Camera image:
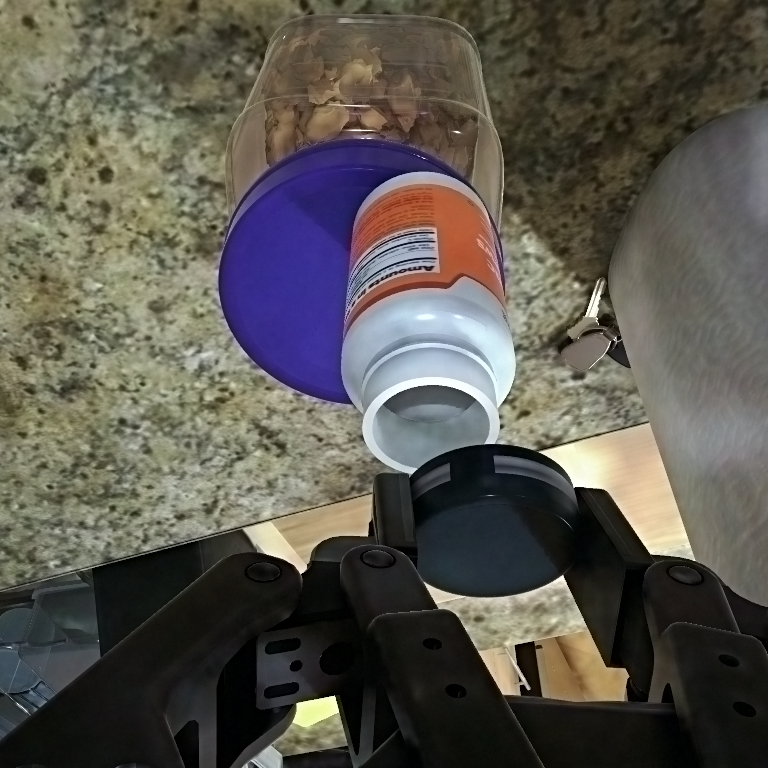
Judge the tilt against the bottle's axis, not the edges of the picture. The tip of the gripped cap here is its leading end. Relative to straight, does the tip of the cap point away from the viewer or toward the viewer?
toward
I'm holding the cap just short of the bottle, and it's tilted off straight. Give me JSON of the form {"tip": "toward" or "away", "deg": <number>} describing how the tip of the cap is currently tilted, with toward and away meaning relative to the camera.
{"tip": "toward", "deg": 3}
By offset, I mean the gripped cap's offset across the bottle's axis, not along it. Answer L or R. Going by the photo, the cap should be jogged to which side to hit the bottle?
L
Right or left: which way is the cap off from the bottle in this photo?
It's off to the right.
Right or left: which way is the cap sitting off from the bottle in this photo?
right
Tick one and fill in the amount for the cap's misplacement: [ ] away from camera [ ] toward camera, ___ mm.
Toward camera, 7.0 mm
